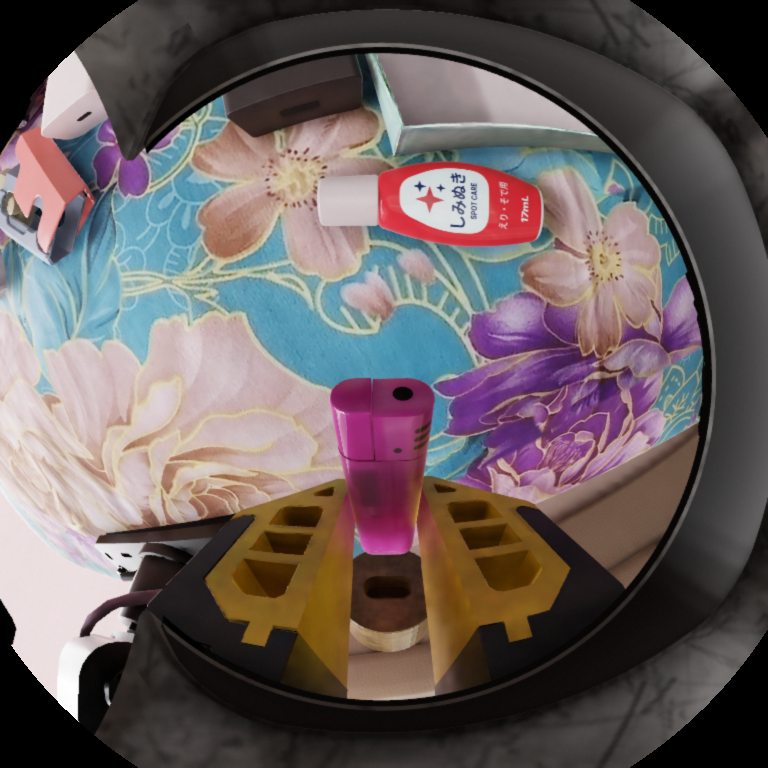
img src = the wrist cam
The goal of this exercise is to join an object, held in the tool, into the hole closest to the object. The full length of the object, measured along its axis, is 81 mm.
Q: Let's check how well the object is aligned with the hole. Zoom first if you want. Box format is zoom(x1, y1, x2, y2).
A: zoom(240, 350, 530, 640)
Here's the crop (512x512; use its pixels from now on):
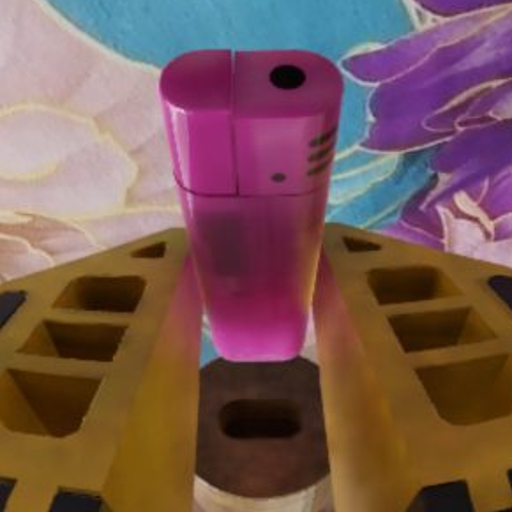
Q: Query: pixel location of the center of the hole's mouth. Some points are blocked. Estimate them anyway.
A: [260, 418]
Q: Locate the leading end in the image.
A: [259, 341]
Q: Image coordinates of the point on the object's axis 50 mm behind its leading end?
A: [254, 228]
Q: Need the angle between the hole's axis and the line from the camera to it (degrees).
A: 25.5°
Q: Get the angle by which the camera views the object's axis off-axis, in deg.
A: 19.4°
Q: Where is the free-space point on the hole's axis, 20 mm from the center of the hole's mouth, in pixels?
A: [258, 379]
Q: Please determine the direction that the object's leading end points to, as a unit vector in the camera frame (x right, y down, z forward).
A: [0.02, 0.75, 0.66]
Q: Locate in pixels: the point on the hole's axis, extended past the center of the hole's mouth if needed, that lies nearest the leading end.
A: [258, 378]
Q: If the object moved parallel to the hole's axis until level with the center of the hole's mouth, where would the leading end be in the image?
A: [260, 384]
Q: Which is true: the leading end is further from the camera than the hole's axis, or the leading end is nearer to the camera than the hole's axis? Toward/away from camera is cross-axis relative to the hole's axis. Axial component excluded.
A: Further
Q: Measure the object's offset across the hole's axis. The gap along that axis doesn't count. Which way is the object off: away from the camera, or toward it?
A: away
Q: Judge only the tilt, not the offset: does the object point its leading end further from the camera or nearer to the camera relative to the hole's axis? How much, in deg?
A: Further, 14.0°
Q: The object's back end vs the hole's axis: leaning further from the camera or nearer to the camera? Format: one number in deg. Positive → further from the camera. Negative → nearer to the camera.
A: -14.0
